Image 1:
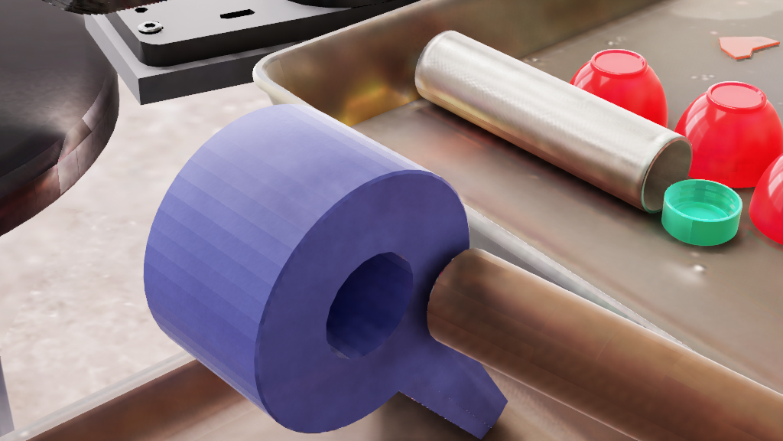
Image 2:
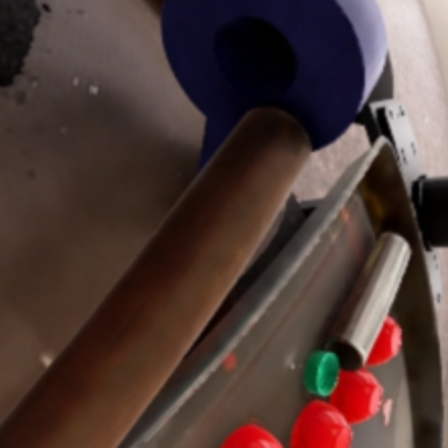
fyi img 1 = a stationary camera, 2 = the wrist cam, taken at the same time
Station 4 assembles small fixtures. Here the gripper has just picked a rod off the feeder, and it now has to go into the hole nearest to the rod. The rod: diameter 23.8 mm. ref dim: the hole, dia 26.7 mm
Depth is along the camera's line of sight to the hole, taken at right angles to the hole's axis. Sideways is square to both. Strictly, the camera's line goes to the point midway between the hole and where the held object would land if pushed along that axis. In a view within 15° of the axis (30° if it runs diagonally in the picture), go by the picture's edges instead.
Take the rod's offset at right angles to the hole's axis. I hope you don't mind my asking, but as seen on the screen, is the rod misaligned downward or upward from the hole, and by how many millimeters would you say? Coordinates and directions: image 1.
Upward, 13 mm

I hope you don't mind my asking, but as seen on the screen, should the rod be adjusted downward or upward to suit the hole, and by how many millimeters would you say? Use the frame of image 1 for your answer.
Downward, 13 mm

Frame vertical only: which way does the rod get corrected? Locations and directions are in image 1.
Toward the bottom

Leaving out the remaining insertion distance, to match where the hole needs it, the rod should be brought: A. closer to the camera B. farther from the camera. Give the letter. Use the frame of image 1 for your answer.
A

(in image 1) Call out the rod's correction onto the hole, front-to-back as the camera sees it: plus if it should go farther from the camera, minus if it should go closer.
-22 mm

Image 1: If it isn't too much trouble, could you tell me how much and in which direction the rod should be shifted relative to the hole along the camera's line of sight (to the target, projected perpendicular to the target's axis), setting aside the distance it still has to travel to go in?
22 mm toward the camera

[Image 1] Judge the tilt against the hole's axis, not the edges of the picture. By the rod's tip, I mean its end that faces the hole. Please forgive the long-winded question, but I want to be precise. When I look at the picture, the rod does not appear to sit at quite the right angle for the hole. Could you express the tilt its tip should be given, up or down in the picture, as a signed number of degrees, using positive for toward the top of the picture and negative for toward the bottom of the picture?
+5°
